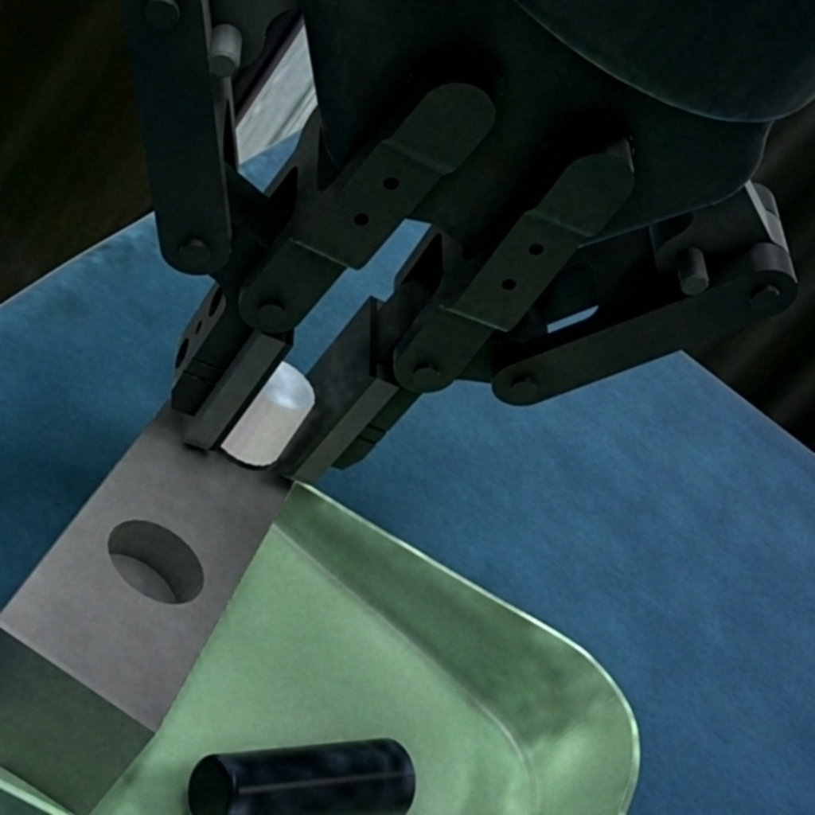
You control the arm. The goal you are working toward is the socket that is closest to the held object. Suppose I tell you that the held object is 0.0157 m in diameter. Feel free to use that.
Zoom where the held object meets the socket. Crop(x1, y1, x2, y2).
crop(170, 370, 370, 570)
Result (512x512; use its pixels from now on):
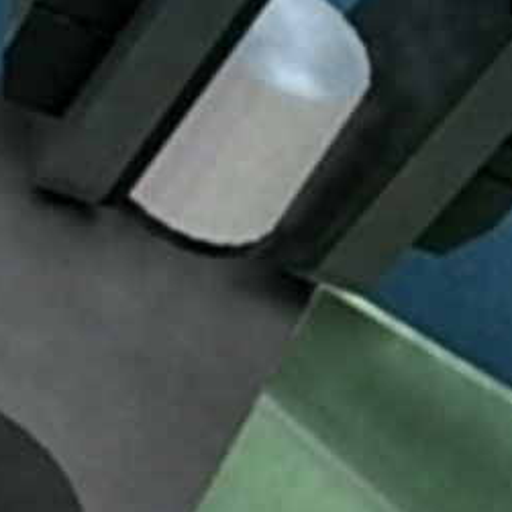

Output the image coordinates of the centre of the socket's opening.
(176, 169)

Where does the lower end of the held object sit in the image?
(190, 174)

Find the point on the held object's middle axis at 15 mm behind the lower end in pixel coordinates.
(277, 42)

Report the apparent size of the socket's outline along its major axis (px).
240 px

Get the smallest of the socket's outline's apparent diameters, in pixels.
130 px

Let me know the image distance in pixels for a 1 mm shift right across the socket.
12.3

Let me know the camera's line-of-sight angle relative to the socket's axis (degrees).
57 deg

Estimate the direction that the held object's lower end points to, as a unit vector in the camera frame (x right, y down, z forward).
[-0.51, 0.70, 0.50]

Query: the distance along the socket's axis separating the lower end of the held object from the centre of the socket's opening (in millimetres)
2.1 mm

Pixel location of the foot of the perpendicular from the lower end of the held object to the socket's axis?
(189, 152)

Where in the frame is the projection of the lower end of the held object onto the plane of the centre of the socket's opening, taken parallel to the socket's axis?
(176, 192)

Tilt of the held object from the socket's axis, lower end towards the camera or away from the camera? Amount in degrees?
Away, 1 deg

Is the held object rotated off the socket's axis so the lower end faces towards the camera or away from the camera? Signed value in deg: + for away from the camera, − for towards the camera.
1

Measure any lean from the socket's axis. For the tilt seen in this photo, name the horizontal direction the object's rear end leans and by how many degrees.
Left, 3°

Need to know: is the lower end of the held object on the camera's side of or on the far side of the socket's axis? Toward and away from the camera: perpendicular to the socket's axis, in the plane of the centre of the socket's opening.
Camera's side

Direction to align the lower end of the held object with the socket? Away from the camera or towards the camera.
Away

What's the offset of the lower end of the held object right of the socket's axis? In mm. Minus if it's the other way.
1.2

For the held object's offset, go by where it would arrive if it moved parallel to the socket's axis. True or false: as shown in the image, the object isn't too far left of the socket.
True

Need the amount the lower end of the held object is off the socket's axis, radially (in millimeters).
2.9 mm
